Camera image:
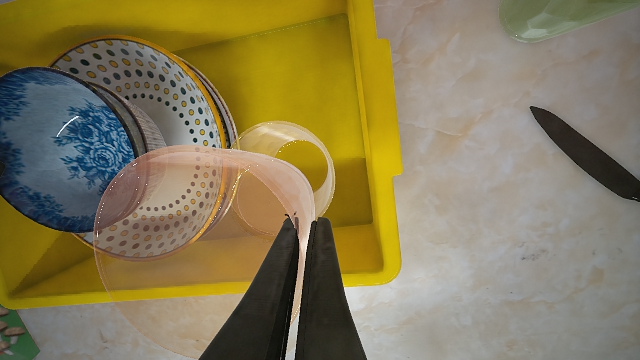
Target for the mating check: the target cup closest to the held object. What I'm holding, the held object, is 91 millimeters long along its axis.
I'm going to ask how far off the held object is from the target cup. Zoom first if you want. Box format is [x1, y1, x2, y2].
[140, 40, 410, 310]
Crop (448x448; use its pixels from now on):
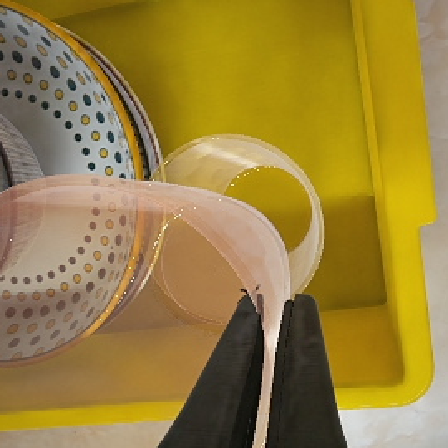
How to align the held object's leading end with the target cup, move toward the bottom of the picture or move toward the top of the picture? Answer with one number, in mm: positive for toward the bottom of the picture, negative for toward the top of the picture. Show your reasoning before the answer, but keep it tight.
Leading end at (219, 267), target cup at (227, 231)
Gap along the axis ≈ 2.8 mm
Pushed straight in, it lands at (221, 265)
Its miss has a component of 33.9 px toward the bottom of the picture
Scale that way ≈ 2.23 px/mm
Offset = 33.9 / 2.23 = 15.2 mm
Answer: -15.2
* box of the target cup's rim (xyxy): [142, 140, 319, 319]
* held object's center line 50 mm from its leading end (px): (170, 305)
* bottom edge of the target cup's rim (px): (230, 319)
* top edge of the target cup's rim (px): (225, 138)
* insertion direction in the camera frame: [0.12, -0.15, 0.98]
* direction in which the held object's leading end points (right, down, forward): [0.12, -0.16, 0.98]
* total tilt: 1 degree
